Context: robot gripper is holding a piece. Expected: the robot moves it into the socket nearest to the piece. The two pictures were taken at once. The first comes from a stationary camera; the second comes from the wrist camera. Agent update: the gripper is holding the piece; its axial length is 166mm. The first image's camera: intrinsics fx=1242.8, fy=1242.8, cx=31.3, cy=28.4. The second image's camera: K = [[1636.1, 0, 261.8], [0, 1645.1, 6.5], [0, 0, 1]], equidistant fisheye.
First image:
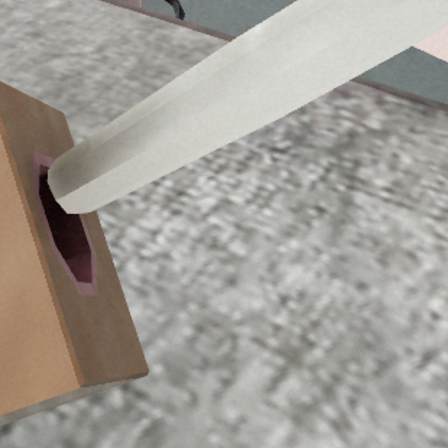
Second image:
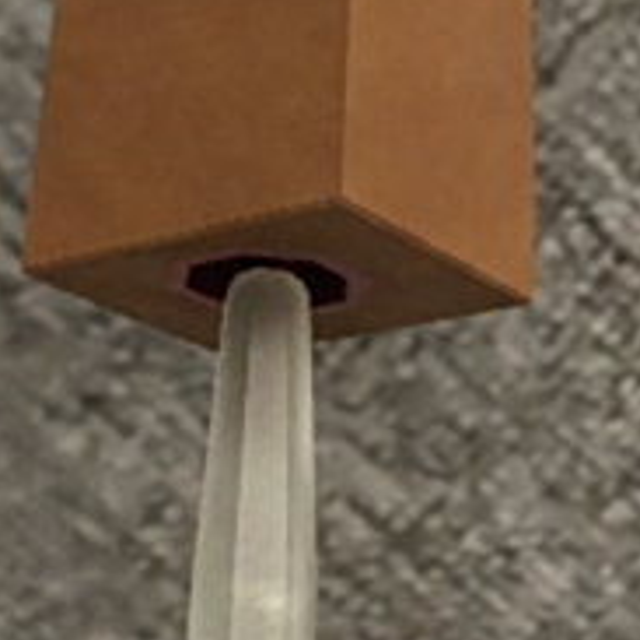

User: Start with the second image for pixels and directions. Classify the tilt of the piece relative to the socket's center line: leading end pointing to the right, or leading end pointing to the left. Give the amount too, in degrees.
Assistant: Left, 1.0 degrees

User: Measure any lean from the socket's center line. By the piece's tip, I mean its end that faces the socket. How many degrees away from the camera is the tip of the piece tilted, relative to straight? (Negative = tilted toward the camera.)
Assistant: 10.3°

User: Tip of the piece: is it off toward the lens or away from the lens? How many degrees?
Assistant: Away from the lens, 10.3°

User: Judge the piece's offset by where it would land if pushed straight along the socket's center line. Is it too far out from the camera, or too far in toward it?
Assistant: Too far in toward the camera, 4.9 mm.

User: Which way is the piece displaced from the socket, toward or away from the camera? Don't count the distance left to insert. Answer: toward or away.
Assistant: toward
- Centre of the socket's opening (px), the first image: (66, 223)
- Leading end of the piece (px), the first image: (61, 192)
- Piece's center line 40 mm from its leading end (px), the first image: (358, 18)
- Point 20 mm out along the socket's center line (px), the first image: (220, 165)
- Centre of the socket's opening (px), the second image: (268, 284)
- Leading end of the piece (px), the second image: (267, 285)
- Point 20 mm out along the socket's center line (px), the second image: (254, 502)
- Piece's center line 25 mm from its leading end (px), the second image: (254, 557)
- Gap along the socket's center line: 0.0017 m
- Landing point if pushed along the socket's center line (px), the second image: (268, 266)
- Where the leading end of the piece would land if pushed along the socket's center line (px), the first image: (48, 197)

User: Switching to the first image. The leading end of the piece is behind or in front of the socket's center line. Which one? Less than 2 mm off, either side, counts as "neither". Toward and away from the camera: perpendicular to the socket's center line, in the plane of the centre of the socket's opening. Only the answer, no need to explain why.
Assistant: In front

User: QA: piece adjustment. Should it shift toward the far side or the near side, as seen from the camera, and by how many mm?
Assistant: Far side, 3.2 mm

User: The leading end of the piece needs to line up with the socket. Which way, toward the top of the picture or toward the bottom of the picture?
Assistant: Down

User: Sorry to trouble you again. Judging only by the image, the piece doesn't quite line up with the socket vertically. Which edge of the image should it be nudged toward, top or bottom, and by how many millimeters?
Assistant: Bottom, 3.7 mm
